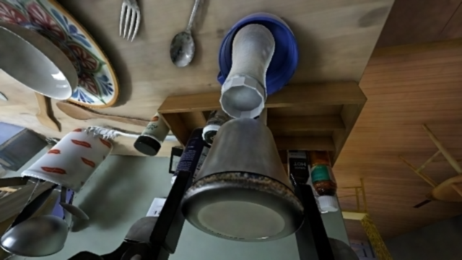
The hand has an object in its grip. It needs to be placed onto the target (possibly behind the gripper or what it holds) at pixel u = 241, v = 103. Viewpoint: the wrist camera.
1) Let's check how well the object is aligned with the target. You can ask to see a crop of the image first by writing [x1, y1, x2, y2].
[120, 20, 360, 260]
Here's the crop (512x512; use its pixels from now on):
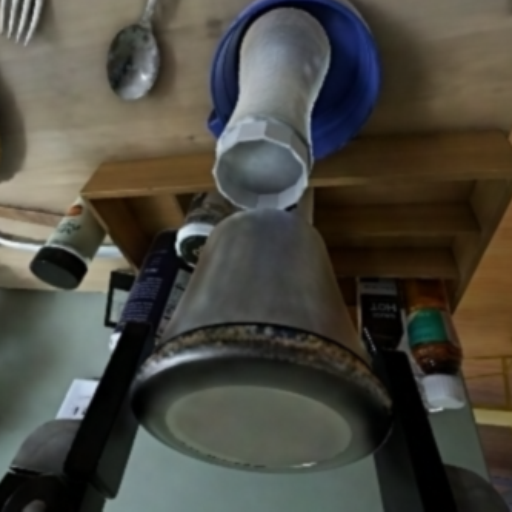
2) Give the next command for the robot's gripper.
Swing the object's back end 3.5 degrees left and 10.9 degrees to the far side, pivoting on its leading end. Move the object 8 mm left and 7 mm to the near side. Then push it straight on.
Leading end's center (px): (264, 258)
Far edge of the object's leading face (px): (256, 299)
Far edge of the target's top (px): (254, 212)
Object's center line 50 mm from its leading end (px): (258, 380)
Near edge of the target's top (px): (265, 136)
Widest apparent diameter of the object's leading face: 123 px
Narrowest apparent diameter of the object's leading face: 92 px
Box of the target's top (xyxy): [212, 135, 307, 212]
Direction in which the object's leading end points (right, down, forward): [0.10, -0.61, 0.79]
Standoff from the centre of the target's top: 40 mm
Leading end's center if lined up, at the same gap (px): (245, 244)
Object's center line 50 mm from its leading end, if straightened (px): (244, 392)
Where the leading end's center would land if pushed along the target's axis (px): (274, 192)
